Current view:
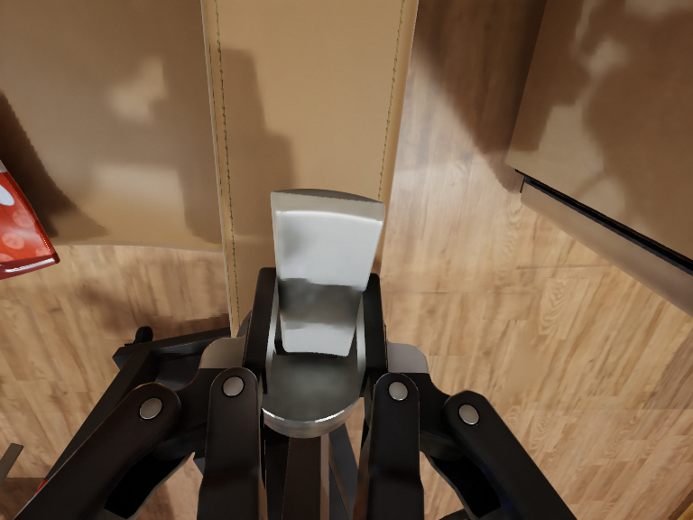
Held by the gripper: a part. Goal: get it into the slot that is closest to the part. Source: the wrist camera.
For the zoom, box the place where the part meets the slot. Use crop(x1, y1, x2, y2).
crop(210, 200, 460, 450)
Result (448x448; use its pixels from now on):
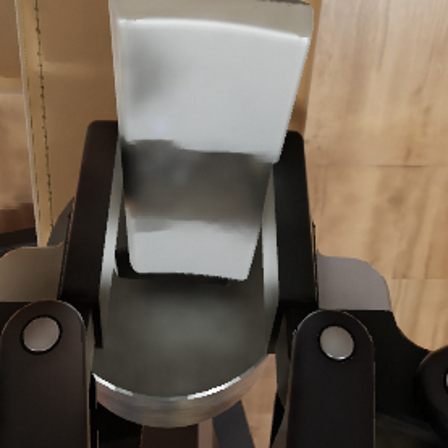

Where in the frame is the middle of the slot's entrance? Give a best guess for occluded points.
[173, 261]

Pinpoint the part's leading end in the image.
[190, 263]

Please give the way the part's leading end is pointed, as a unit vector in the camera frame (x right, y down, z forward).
[-0.10, 0.62, 0.78]

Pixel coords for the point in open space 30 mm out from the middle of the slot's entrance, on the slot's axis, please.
[174, 214]

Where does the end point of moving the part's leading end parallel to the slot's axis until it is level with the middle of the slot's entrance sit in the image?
[189, 275]

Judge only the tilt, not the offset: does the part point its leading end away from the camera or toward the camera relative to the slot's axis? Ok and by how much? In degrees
Toward, 3.8°

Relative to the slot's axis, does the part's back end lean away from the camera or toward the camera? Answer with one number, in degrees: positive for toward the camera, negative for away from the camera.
-3.8

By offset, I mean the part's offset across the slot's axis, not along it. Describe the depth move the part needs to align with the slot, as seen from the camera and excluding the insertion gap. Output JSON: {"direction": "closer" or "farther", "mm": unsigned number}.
{"direction": "farther", "mm": 3.9}

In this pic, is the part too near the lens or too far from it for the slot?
Too near
